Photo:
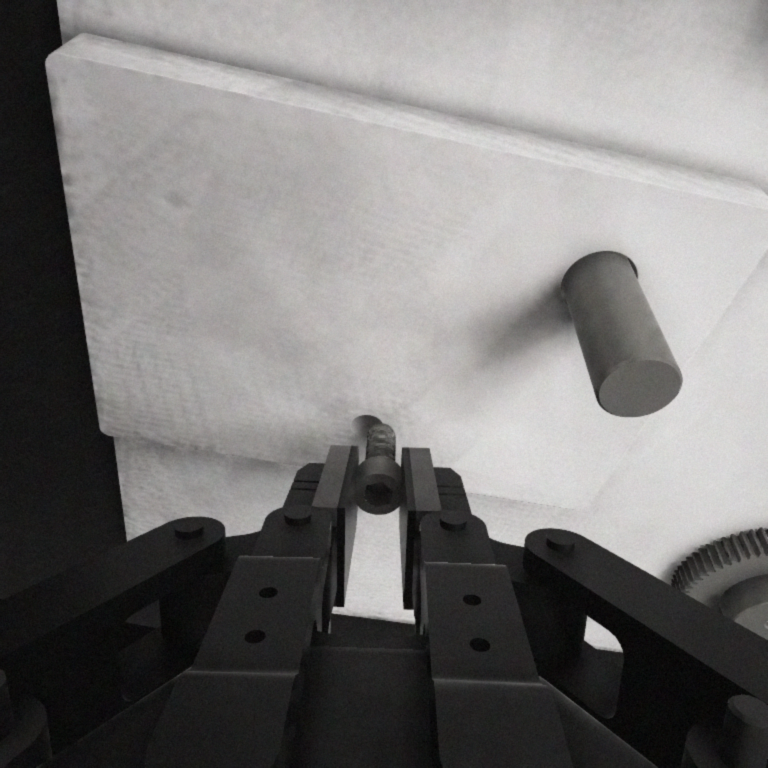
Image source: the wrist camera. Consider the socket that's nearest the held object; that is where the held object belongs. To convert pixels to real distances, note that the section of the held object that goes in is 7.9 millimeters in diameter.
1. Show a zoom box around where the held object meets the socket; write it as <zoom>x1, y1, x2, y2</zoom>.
<zoom>300, 360, 480, 540</zoom>
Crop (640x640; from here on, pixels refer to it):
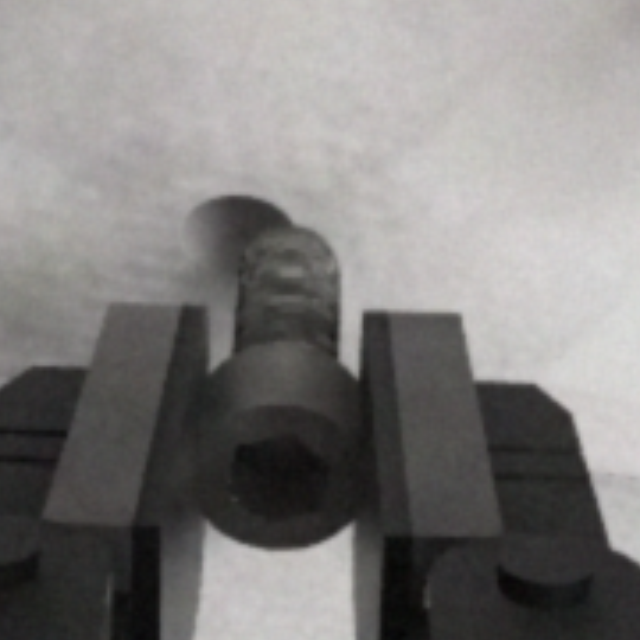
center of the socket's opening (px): [238, 237]
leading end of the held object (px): [290, 269]
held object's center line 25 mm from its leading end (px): [280, 455]
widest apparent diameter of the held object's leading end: 101 px
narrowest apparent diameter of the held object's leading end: 86 px
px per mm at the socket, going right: 12.6
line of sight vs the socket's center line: 46°
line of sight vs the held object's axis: 31°
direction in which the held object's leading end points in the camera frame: [0.03, -0.44, 0.90]
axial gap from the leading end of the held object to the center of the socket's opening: 3 mm
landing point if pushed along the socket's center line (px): [292, 243]
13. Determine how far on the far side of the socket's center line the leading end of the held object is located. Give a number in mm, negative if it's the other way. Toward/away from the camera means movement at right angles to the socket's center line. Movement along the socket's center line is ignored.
0
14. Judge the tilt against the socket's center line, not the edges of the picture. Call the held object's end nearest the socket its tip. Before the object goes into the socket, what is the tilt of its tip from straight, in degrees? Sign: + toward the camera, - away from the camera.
-16°
